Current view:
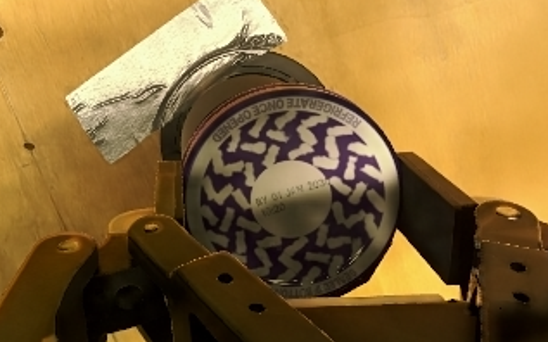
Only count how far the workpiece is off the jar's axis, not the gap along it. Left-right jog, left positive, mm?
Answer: -10.1 mm
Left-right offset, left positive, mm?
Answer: 10.1 mm
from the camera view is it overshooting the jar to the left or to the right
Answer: to the left
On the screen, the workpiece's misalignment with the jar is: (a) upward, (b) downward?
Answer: (a) upward
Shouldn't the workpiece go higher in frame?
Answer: No
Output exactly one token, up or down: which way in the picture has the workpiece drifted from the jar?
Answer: up
